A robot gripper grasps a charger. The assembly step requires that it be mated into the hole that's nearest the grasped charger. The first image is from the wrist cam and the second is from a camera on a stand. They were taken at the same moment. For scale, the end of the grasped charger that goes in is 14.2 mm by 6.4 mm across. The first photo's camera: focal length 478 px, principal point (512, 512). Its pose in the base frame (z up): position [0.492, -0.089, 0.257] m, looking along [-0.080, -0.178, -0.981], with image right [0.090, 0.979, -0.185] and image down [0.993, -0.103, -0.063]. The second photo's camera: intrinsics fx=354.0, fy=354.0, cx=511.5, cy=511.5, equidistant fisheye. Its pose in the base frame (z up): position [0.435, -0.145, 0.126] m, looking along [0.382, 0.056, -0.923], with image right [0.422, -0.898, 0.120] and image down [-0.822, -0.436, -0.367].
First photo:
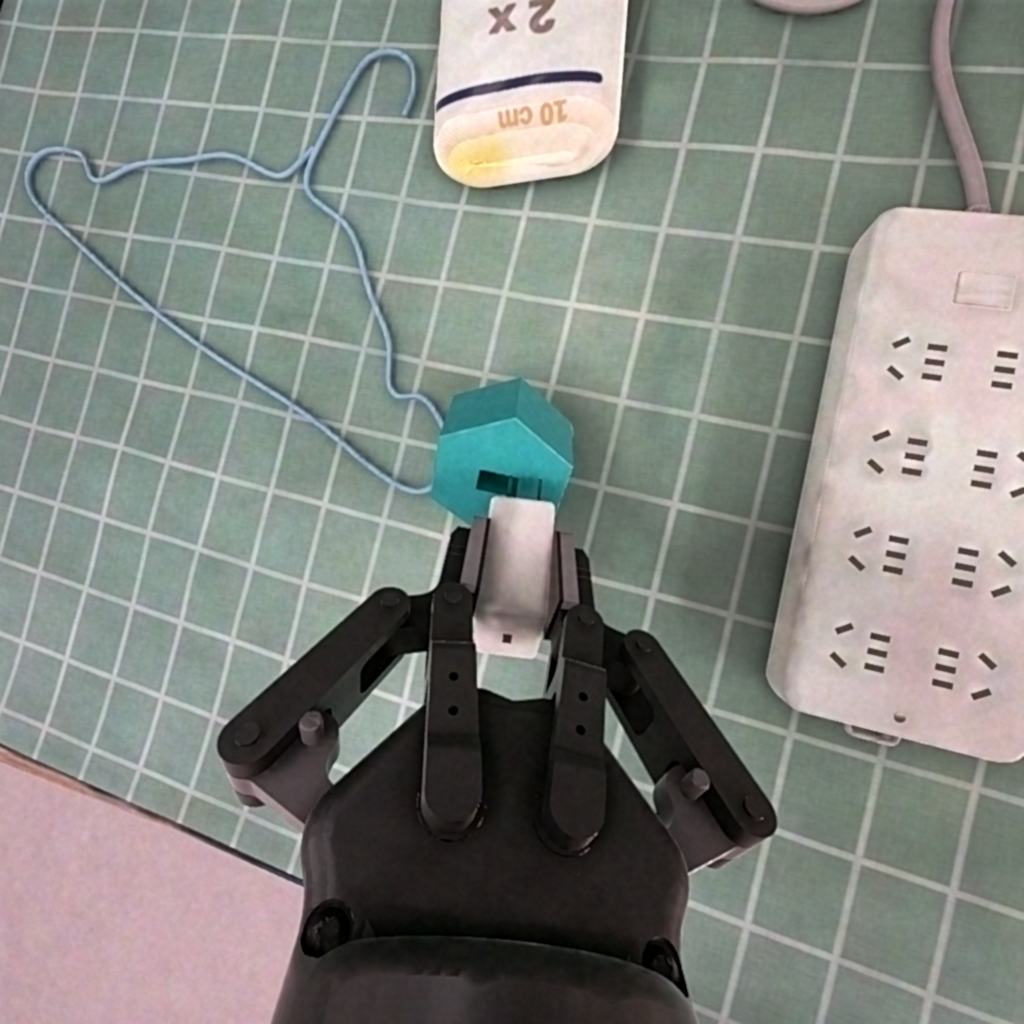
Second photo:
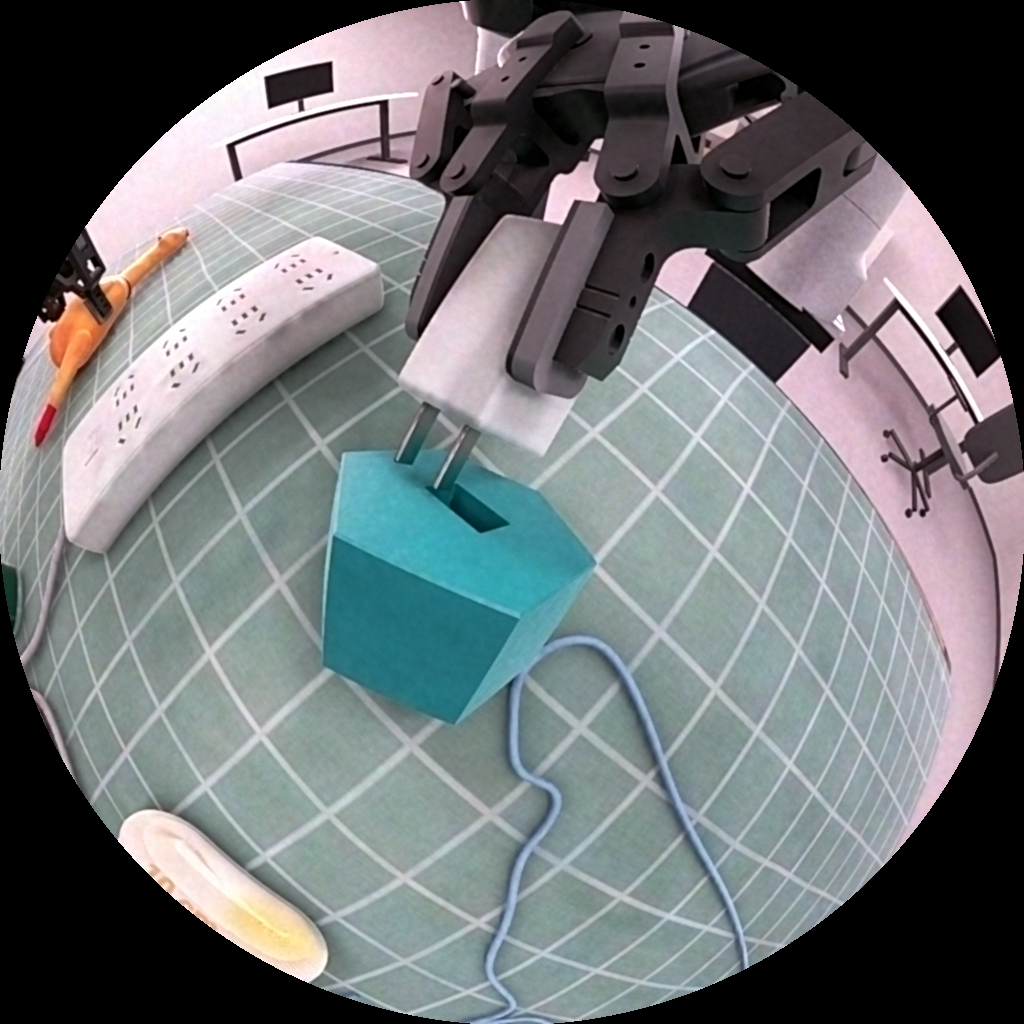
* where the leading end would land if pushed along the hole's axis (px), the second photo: (418, 484)
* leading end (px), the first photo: (525, 481)
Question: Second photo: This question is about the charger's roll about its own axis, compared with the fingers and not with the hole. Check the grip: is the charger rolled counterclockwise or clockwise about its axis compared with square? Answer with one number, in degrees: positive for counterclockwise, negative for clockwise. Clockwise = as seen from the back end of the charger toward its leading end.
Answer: +7
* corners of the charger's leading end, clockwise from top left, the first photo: (509, 474), (542, 478), (540, 487), (508, 484)
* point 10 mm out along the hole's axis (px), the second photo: (481, 466)
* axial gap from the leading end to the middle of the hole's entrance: 2.1 mm
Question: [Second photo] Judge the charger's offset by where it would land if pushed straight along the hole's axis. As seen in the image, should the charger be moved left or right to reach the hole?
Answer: Right
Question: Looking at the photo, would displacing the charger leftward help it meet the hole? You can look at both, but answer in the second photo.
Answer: No
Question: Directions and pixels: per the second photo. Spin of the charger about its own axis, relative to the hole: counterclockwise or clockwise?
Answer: counterclockwise
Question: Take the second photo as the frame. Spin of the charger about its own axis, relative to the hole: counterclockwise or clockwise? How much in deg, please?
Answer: counterclockwise, 8°
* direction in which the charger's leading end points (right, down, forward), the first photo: [0.10, -0.81, 0.58]
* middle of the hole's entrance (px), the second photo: (466, 505)
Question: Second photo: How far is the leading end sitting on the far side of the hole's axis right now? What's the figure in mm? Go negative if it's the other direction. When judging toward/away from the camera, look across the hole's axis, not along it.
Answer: +2.2
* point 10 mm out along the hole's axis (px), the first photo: (496, 497)
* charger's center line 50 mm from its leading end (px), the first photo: (513, 584)
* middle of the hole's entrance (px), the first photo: (498, 483)
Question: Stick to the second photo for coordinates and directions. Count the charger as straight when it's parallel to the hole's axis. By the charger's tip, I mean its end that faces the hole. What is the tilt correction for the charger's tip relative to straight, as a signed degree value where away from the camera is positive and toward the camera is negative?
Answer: +12°
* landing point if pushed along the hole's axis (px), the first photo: (525, 478)
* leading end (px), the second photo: (420, 476)
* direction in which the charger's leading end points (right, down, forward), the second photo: [-0.49, 0.85, 0.18]
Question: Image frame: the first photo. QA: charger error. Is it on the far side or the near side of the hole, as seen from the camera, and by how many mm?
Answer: Near side, 4.8 mm
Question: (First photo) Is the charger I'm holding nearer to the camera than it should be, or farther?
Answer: It's nearer than it should be.
